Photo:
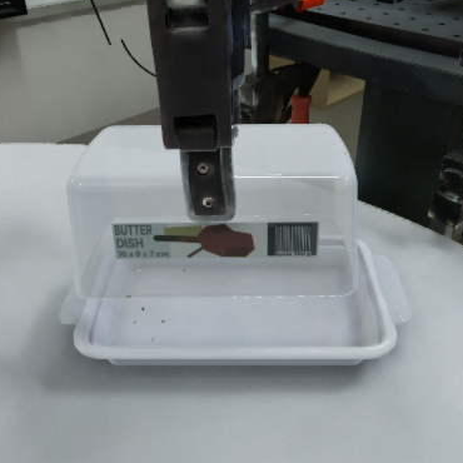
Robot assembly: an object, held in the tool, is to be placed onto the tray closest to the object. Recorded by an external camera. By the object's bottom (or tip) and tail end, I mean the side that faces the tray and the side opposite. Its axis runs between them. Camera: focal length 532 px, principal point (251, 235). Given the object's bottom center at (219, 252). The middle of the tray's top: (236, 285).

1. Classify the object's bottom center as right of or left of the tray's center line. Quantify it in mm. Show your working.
Bottom at (219, 252), tray at (236, 285)
Gap along the axis ≈ 7.5 mm
Pushed straight on, it lands at (220, 262)
Its miss has a component of 16.1 px left
Scale that way ≈ 1.79 px/mm
Offset = 16.1 / 1.79 = 9.0 mm
So: 9.0 mm left
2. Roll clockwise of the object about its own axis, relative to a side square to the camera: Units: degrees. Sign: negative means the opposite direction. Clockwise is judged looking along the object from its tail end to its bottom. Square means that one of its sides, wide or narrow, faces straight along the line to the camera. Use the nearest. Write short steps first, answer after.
Across its bottom, its midline runs from (88, 253) to (350, 250)
Square to the camera, that would run from (86, 258) to (348, 246)
So it's rolled about 4° clockwise
So: +4
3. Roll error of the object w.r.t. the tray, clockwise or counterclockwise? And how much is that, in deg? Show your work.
Across its bottom, its midline runs from (88, 253) to (350, 250)
Matched to the tray, that would run from (88, 253) to (350, 251)
So it's rolled about 0°
So: 0°
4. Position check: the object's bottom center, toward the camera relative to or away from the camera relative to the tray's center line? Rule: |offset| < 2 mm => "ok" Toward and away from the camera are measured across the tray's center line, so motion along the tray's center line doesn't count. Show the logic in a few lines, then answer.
Bottom at (219, 252), tray at (236, 285)
Gap along the axis ≈ 7.5 mm
Pushed straight on, it lands at (220, 262)
Its miss has a component of 22.9 px away from the camera
Scale that way ≈ 1.11 px/mm
Offset = 22.9 / 1.11 = 20.6 mm
So: Away
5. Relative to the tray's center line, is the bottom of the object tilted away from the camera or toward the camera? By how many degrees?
4° toward
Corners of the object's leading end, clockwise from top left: (105, 216), (339, 214), (365, 297), (66, 300)
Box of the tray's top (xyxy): [62, 233, 409, 354]
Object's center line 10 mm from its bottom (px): (218, 237)
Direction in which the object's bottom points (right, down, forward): [0.01, 0.86, 0.51]
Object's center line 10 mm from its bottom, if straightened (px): (219, 237)
